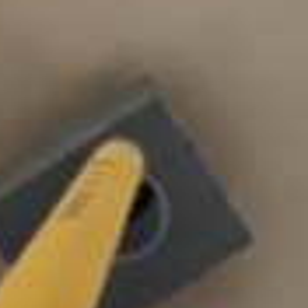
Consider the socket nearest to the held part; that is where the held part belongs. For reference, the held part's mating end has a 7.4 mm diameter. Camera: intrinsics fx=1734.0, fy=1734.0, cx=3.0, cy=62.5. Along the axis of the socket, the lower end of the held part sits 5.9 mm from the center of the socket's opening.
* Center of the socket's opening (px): (119, 213)
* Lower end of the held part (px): (119, 161)
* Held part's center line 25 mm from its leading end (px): (110, 178)
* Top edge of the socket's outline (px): (119, 170)
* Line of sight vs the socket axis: 10.5 degrees
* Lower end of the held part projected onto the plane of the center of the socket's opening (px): (119, 155)
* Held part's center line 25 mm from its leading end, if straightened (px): (123, 190)
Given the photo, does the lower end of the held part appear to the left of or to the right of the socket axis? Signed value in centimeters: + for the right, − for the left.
-0.01
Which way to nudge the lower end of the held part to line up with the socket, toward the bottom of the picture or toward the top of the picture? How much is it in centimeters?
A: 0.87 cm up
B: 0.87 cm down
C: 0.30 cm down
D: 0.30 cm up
B
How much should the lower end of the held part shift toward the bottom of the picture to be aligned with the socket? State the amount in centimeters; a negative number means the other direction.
+0.87
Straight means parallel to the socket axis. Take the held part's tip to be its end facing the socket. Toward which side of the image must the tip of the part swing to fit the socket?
Left
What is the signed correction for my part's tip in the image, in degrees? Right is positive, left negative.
-3.9°
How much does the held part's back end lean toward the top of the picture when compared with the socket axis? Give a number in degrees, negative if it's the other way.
+3.6
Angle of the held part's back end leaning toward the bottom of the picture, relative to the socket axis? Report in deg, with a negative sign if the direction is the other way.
-3.6
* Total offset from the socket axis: 0.87 cm
